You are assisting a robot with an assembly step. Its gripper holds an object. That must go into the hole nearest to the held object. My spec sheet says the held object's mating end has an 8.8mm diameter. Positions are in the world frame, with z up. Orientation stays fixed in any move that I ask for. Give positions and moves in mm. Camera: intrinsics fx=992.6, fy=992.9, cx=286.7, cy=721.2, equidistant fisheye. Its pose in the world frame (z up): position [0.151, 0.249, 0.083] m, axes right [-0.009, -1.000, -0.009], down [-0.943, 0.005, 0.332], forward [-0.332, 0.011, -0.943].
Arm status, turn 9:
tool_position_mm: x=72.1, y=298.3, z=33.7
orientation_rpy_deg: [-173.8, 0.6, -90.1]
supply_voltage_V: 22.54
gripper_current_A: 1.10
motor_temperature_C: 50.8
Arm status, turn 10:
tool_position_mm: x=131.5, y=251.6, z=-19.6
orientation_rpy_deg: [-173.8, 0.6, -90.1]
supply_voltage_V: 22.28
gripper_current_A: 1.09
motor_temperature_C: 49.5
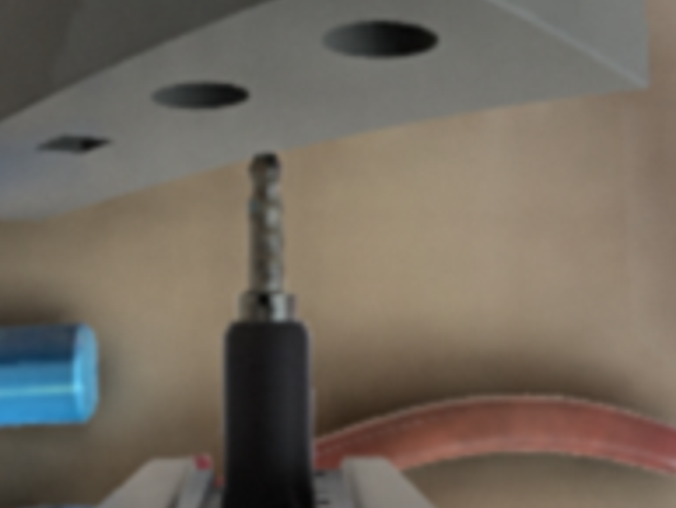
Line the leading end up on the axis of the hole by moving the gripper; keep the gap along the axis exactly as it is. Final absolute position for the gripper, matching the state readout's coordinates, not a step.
x=131.5, y=257.7, z=-17.8

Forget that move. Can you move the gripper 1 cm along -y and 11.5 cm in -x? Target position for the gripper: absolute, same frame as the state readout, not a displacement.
x=16.5, y=241.6, z=-19.6

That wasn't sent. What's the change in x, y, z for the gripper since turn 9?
x=59.4, y=-46.7, z=-53.3
